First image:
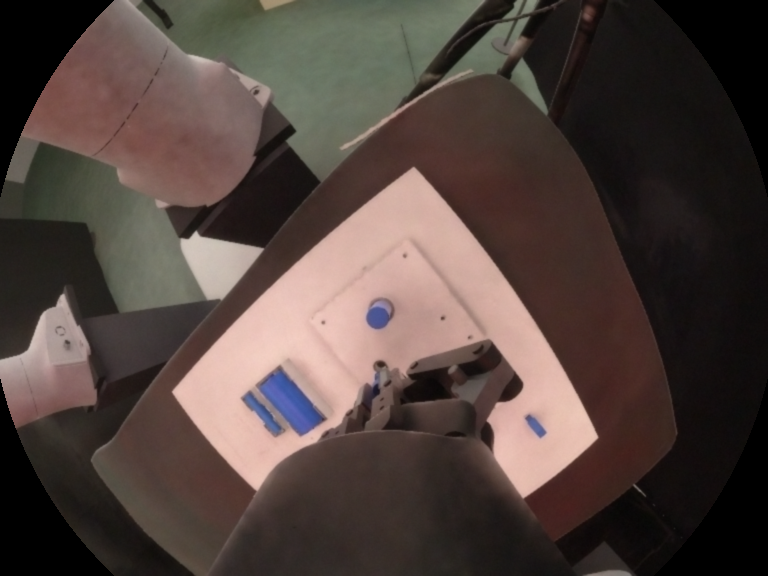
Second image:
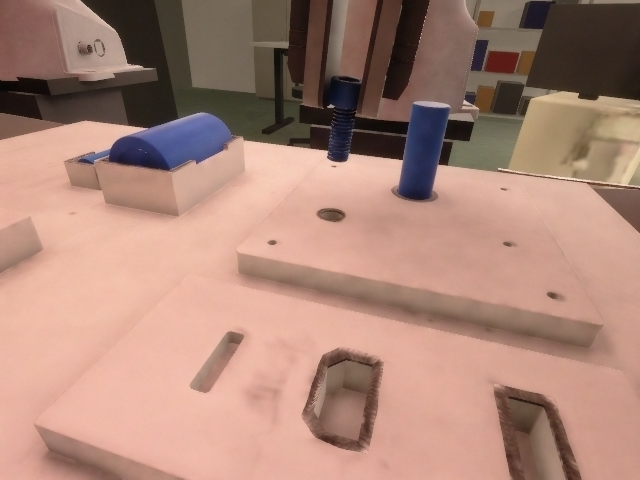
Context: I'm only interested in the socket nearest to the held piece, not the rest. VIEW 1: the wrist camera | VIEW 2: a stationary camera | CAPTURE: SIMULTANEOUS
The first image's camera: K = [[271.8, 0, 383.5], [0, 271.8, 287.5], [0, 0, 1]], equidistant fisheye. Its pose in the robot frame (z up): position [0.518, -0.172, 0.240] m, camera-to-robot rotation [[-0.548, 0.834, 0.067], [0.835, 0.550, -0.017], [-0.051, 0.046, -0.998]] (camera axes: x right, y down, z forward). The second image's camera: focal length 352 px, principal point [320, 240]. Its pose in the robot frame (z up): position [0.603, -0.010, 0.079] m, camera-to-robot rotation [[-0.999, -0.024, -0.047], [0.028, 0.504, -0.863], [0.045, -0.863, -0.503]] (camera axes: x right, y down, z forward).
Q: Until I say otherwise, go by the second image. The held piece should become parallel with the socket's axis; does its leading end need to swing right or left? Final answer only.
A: right

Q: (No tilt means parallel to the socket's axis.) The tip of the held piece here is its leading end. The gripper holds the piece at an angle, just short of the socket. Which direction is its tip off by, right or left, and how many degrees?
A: Left, 4 degrees

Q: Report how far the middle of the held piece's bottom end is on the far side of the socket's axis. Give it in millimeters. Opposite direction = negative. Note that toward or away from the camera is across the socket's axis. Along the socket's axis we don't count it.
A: -0.5

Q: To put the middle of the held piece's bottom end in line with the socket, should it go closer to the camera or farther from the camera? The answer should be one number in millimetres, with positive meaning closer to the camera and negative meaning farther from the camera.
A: -0.5

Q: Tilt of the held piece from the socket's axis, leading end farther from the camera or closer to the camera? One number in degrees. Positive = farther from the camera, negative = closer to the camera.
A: 5

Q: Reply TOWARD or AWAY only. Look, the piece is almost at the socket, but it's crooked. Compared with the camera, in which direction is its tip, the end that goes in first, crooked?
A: AWAY
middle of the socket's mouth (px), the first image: [380, 366]
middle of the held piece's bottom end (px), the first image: [379, 376]
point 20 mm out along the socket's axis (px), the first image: [379, 374]
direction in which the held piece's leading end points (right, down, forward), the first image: [-0.06, -0.04, 1.00]
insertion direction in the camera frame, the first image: [0.05, -0.05, 1.00]
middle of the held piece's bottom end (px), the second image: [337, 158]
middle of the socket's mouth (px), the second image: [331, 214]
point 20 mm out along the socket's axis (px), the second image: [334, 167]
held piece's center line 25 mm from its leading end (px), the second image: [347, 88]
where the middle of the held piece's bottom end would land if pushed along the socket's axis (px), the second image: [333, 215]
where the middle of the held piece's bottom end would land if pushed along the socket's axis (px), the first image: [381, 366]
